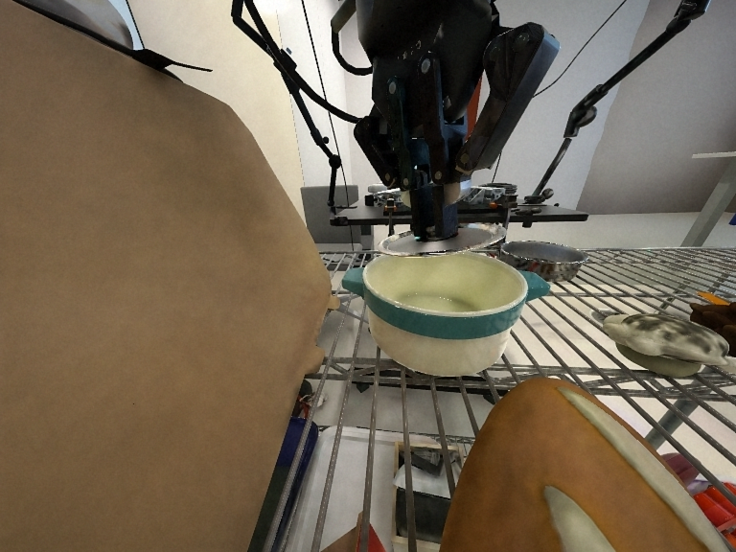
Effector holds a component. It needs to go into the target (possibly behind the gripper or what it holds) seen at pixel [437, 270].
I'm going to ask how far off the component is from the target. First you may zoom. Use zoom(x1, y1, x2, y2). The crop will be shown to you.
zoom(330, 140, 630, 440)
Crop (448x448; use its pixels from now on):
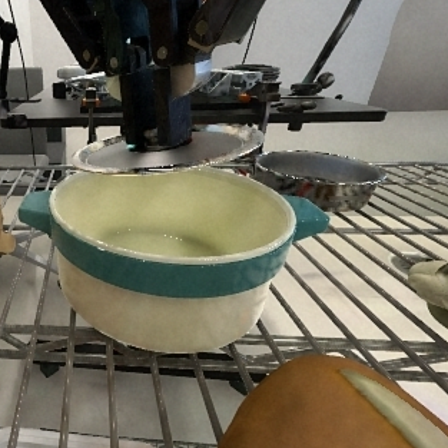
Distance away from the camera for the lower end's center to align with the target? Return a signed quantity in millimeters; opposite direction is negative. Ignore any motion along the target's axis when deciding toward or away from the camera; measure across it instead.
-9.2
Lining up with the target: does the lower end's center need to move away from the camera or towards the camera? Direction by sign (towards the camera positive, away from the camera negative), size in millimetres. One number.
9.2
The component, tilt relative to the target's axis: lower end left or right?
right
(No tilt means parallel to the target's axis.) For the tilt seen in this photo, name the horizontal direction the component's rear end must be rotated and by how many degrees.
Right, 9.1°
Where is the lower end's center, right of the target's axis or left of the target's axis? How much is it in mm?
left, 3.1 mm
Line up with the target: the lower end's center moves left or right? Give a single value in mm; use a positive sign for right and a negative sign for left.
3.1
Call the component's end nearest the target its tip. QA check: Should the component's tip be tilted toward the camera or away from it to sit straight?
The tip should be tilted 1.7° away from the camera.
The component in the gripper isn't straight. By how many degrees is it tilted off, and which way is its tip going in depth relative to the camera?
1.7°, tip toward the camera
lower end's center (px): (158,151)
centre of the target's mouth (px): (160,194)
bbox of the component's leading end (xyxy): [82, 132, 248, 176]
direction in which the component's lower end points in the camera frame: [0.19, 0.92, 0.35]
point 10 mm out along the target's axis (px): (162,178)
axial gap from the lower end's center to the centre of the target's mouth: 22.4 mm
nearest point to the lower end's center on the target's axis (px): (164,156)
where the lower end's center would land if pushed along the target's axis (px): (155,188)
